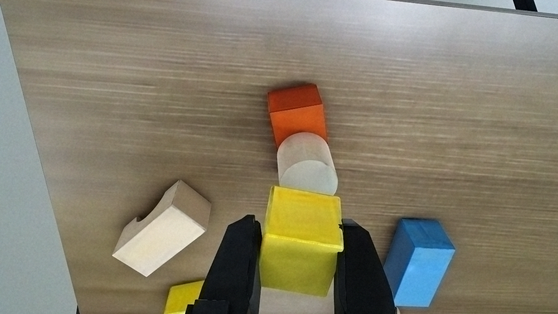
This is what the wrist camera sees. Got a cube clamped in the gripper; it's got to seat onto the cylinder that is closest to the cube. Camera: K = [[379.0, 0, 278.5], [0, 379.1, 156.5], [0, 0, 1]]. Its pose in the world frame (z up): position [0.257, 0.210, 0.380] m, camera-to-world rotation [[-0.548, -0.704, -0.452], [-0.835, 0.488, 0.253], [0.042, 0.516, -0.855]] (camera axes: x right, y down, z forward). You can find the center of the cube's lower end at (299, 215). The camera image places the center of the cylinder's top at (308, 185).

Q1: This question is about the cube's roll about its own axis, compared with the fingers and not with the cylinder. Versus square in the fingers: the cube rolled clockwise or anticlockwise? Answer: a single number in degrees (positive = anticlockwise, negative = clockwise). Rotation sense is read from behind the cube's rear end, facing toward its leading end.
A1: -11
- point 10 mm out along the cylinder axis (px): (311, 197)

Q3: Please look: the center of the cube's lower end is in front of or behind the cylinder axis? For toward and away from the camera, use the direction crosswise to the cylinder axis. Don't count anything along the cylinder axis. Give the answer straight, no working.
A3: in front

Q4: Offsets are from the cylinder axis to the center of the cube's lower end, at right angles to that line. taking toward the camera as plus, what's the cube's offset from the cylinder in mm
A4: +3.9 mm

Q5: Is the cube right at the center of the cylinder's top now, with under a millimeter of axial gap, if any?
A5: no

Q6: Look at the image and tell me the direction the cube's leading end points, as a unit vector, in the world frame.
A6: [-0.04, -0.12, -0.99]
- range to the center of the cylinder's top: 19.2 cm

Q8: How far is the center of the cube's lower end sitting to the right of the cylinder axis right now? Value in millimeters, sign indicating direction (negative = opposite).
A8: -6.6
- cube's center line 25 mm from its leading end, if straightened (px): (305, 258)
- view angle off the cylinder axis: 36 deg
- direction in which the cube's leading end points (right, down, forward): [0.08, -0.54, 0.84]

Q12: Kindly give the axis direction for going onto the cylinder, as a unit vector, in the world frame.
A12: [0.00, 0.00, -1.00]

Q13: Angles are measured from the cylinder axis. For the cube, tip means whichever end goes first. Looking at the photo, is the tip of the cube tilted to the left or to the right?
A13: To the right.

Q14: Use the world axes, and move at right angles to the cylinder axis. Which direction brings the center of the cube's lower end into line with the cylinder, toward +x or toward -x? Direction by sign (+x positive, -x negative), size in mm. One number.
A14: -6.3

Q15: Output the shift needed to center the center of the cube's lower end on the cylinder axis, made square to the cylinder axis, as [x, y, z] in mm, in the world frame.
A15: [-6.3, -4.5, 0.0]
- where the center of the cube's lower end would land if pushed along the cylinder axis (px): (294, 181)
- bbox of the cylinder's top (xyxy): [279, 160, 338, 208]
